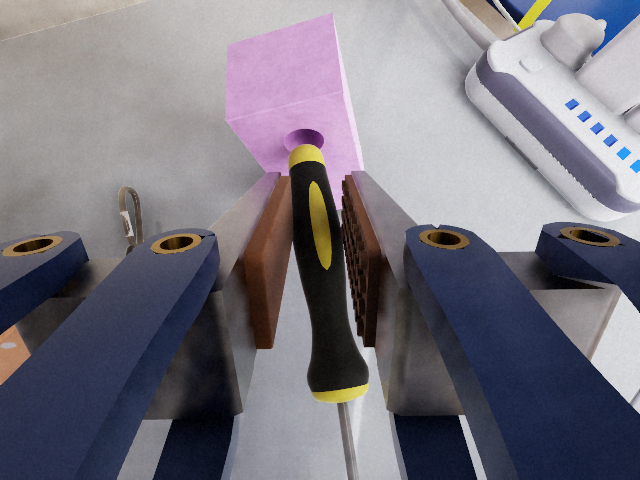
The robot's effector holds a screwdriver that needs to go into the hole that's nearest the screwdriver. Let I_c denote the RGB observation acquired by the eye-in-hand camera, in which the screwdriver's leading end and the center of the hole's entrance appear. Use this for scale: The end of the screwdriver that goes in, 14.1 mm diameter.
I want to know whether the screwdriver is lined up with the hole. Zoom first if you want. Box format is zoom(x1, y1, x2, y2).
zoom(180, 80, 400, 300)
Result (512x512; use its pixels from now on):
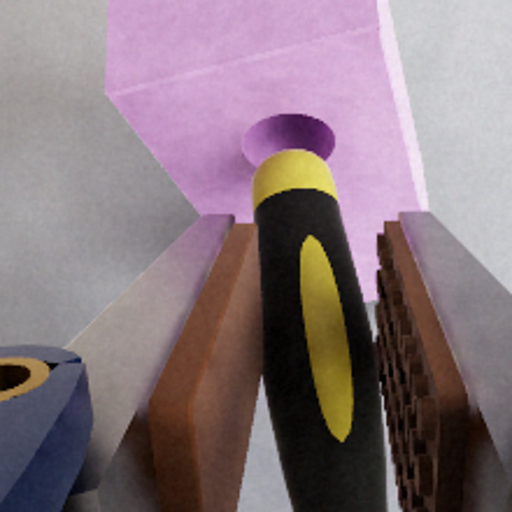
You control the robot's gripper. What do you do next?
Swing the screwdriver's back end 3 degrees left, pivoting on its leading end. Then guide it straight in.
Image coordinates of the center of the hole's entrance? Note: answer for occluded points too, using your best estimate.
[288, 145]
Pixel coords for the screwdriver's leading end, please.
[289, 164]
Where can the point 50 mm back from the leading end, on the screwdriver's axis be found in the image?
[334, 465]
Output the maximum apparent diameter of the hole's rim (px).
94 px
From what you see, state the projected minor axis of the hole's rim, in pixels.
59 px
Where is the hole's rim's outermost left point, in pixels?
[241, 148]
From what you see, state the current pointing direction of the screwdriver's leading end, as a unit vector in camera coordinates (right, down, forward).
[-0.14, -0.93, 0.35]
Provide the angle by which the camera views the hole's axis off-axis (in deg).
53 degrees
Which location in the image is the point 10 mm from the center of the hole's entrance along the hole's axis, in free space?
[293, 197]
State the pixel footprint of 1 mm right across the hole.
6.1
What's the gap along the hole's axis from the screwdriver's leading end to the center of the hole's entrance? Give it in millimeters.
3.9 mm
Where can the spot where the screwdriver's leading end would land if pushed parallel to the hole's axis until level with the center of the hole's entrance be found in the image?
[287, 144]
